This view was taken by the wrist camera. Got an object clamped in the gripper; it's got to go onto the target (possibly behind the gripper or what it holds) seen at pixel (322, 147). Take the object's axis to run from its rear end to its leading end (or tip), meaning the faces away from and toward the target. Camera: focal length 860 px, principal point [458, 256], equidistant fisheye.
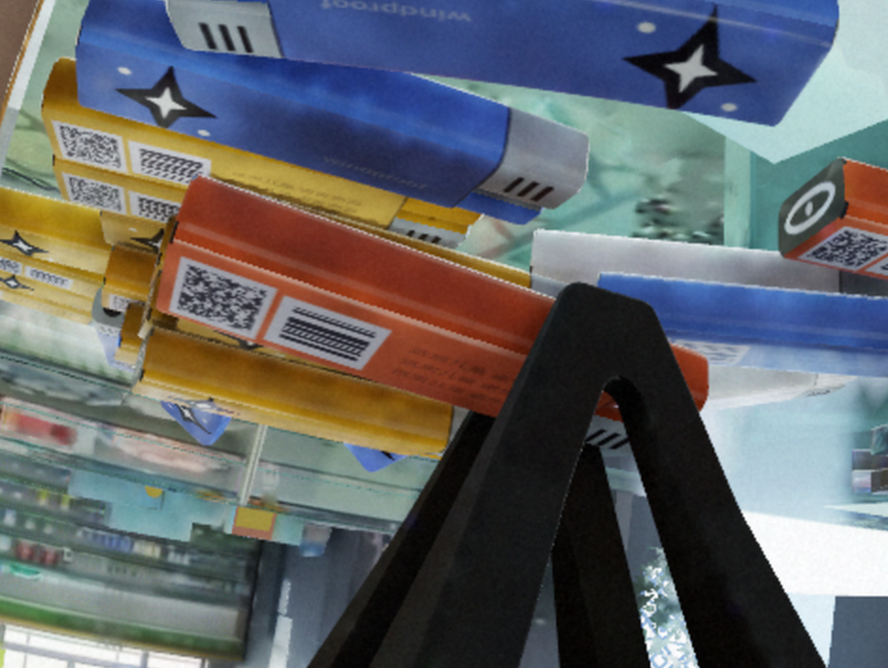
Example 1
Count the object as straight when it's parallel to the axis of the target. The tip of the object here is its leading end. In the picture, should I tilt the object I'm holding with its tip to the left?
Yes
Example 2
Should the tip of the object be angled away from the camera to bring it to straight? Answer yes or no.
no
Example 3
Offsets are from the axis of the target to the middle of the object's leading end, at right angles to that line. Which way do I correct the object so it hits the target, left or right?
left
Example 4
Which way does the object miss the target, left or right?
right
